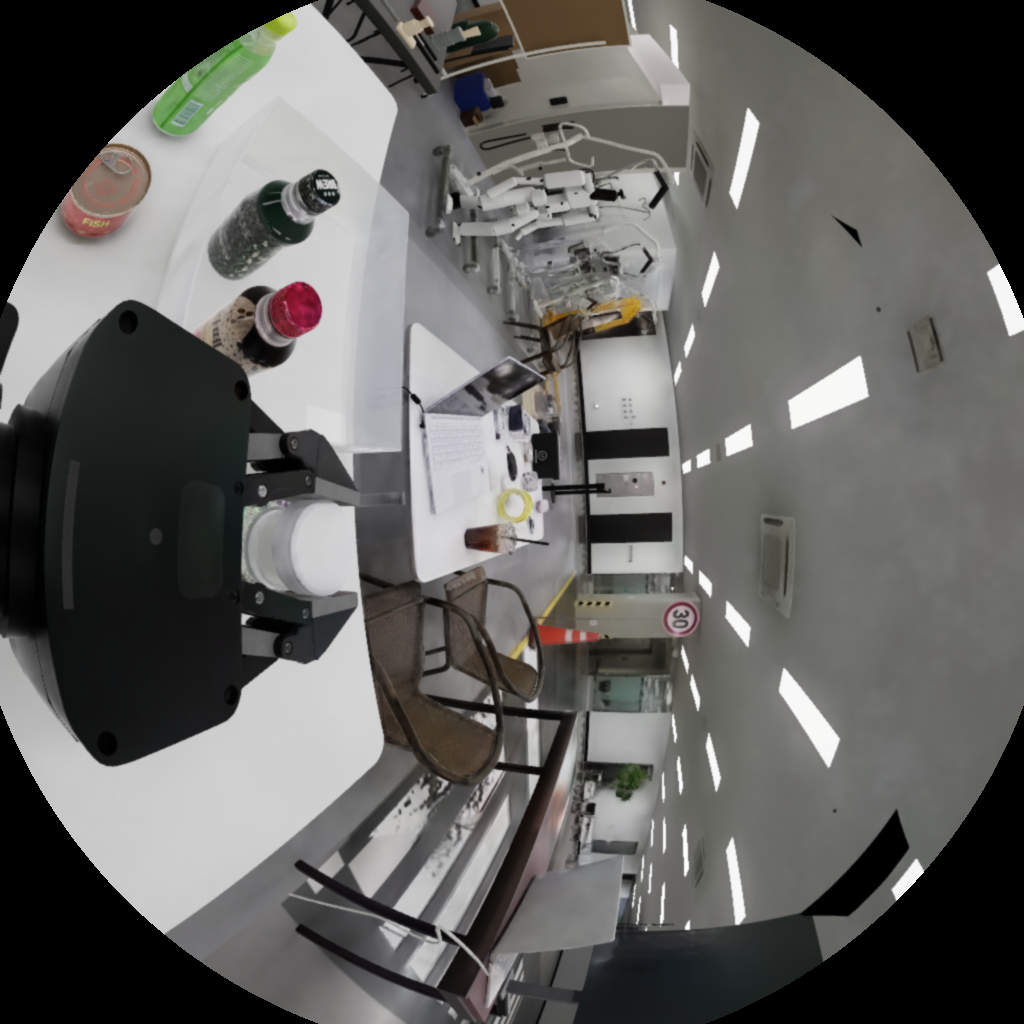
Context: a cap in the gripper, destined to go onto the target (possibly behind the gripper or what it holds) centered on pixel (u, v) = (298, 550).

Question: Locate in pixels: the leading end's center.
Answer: x=307, y=547

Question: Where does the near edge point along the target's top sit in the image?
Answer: x=269, y=549

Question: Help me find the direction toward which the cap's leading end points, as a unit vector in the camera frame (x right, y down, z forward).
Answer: [-0.96, 0.03, 0.28]

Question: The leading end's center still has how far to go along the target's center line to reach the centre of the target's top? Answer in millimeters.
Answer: 18.2 mm

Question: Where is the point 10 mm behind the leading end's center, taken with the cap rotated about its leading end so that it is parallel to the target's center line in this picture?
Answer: x=323, y=547

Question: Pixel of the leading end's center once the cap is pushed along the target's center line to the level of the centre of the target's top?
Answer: x=281, y=546

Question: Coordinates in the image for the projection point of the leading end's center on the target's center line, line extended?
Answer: x=324, y=551

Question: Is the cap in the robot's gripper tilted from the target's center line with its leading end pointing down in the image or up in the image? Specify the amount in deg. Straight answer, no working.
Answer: 0°

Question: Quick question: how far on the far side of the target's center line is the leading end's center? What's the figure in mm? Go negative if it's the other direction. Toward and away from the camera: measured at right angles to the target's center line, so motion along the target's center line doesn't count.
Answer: -10.8

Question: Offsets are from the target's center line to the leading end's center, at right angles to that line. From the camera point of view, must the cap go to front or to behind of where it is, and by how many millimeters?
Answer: To behind, 10.8 mm
